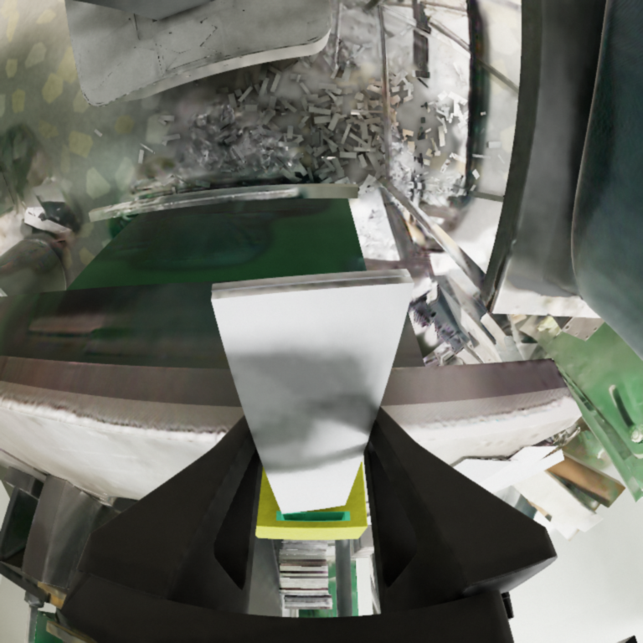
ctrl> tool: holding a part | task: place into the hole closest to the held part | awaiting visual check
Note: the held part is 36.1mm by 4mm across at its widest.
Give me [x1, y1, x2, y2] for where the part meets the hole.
[190, 350, 410, 570]
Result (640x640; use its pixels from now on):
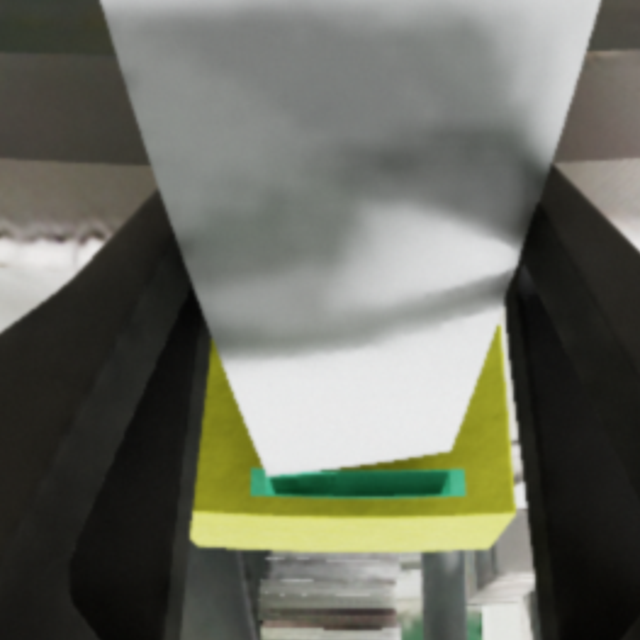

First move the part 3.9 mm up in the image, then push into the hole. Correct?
Not yet. That move goes the wrong way. Roll the part 8.7° clockwise, as seen from its tail end. Move the part 3.9 mm down in the image. Then push it straight in.

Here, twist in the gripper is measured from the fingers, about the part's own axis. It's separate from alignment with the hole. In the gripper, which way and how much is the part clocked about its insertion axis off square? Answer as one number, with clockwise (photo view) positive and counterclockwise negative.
-8.6°

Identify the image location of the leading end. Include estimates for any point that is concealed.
(357, 455)

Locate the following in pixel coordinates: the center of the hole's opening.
(358, 484)

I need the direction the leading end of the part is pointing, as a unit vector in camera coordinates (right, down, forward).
[-0.02, 0.73, 0.68]

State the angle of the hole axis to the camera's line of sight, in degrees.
13.3

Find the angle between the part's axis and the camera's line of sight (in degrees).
13.7

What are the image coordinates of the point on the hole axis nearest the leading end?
(357, 474)

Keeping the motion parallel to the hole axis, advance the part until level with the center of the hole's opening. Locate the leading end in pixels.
(357, 466)
